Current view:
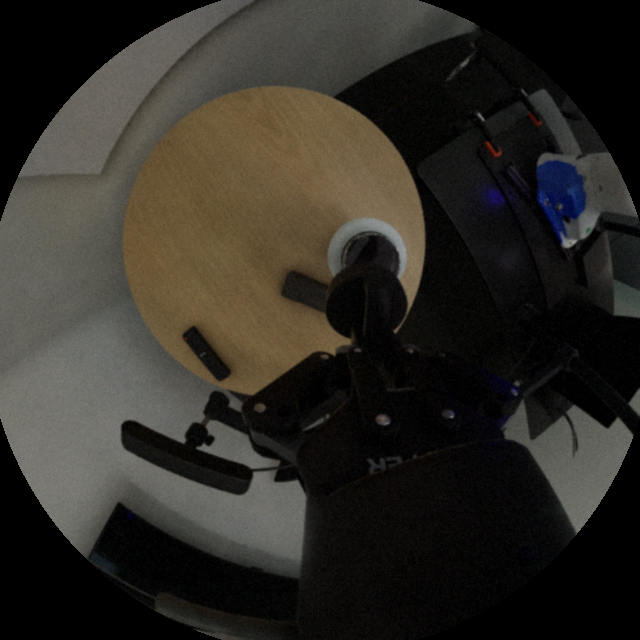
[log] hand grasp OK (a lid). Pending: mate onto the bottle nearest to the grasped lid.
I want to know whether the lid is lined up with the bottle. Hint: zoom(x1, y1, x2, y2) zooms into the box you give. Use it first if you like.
zoom(250, 180, 480, 410)
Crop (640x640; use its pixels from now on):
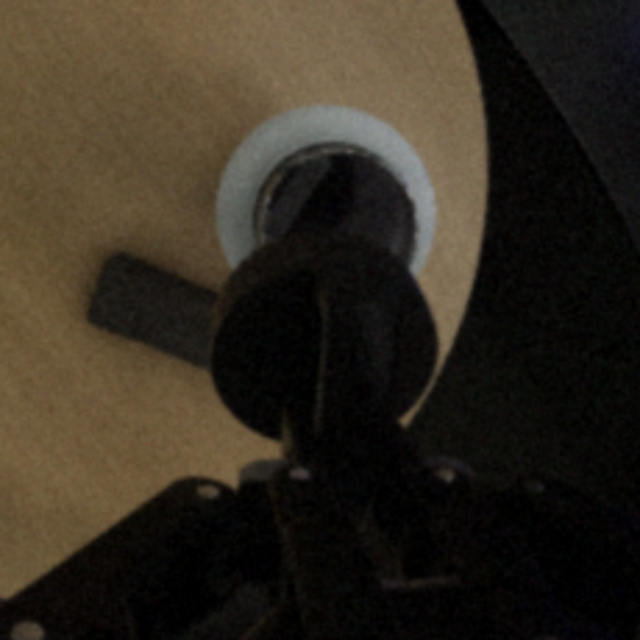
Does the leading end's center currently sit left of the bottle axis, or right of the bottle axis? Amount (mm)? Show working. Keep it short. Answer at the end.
Leading end at x=318, y=324, bottle at x=340, y=229
Gap along the axis ≈ 28.8 mm
Pushed straight on, it lands at x=310, y=301
Its miss has a component of 25.8 px left
Scale that way ≈ 2.78 px/mm
Offset = 25.8 / 2.78 = 9.3 mm
Answer: 9.3 mm left
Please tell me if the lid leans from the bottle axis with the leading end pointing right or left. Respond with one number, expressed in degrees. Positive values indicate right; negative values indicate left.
-2
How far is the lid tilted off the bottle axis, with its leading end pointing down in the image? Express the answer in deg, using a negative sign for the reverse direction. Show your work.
Leading end at x=318, y=324
50 mm back along its center line: x=339, y=434
If it were straight, that would be at x=338, y=384
The difference has a component of 54.3 px down in the image
At about 3.64 px/mm, that's 54.3 / 3.64 = 14.9 mm
Its rear end leans asin(14.9 / 50) = 17° that way, so its leading end points up in the image
Answer: -17
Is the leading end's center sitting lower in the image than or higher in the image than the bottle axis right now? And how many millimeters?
26.7 mm lower
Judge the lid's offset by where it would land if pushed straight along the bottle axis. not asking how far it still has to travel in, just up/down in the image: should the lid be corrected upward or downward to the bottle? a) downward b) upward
b
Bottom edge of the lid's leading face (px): x=308, y=405
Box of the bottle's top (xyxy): [258, 148, 418, 307]
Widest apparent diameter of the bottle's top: 161 px
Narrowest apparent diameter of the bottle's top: 158 px
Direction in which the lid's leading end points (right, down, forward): [0.04, -0.64, 0.76]
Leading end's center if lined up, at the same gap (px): x=353, y=243
